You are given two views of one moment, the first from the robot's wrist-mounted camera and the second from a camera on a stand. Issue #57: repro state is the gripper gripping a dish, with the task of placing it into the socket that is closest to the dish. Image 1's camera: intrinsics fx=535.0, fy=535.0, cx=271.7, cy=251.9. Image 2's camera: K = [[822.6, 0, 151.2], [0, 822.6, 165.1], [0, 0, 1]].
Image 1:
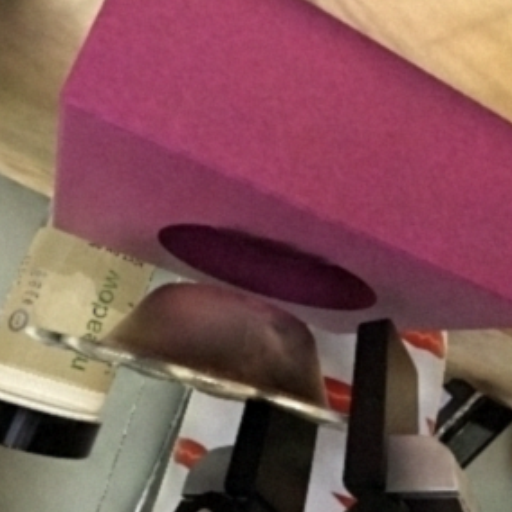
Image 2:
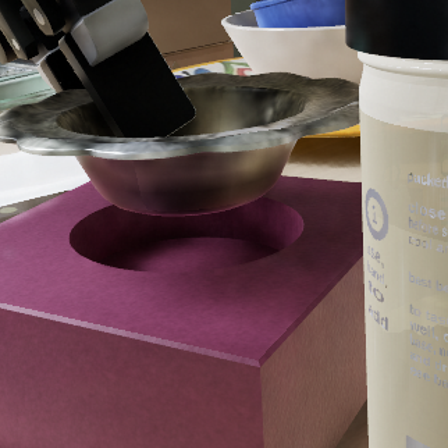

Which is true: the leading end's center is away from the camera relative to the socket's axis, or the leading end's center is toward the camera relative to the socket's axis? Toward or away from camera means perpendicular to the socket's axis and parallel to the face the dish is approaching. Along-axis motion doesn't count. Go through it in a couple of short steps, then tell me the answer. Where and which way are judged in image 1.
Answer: Image 1: leading end at (237, 304), socket at (265, 272)
Image 2: leading end at (188, 194), socket at (185, 226)
Let g be the gap along the axis, d the offset away from image 1's camera, and s the offset to the right in image 1
s ≈ -4.7 mm
In image 1 it looks 10.5 mm out along the axis: 0.97 g + 0.24 d = 10.5
In image 2 it looks 1.4 mm across the axis (right is positive): 0.97 d + 0.23 s = 1.4
Solving: g = 10.2 mm, d = 2.6 mm
=> Away
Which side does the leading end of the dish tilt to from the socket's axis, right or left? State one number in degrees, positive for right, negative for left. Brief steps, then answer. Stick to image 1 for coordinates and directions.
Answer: Leading end at (237, 304)
20 mm back along its center line: (214, 377)
If it were straight, that would be at (213, 376)
The difference has a component of 0.9 px right
At about 3.84 px/mm, that's 0.9 / 3.84 = 0.2 mm
Its back end leans asin(0.2 / 20) = 1° that way, so its leading end points left
=> -1
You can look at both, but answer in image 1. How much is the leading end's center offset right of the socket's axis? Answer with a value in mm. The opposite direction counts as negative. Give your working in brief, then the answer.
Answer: Leading end at (237, 304), socket at (265, 272)
Gap along the axis ≈ 10.2 mm
Pushed straight in, it lands at (248, 269)
Its miss has a component of 17.1 px left
Scale that way ≈ 3.65 px/mm
Offset = 17.1 / 3.65 = 4.7 mm
=> -4.7
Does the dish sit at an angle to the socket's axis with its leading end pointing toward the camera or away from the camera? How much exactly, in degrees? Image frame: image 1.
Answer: Away, 1°
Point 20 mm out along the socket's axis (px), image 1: (243, 343)
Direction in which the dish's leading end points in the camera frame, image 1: [0.27, -0.92, 0.29]
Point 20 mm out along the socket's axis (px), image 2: (180, 152)
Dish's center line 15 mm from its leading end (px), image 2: (184, 137)
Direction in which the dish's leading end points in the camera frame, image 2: [0.08, 0.96, 0.25]
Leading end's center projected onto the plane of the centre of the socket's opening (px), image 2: (191, 232)
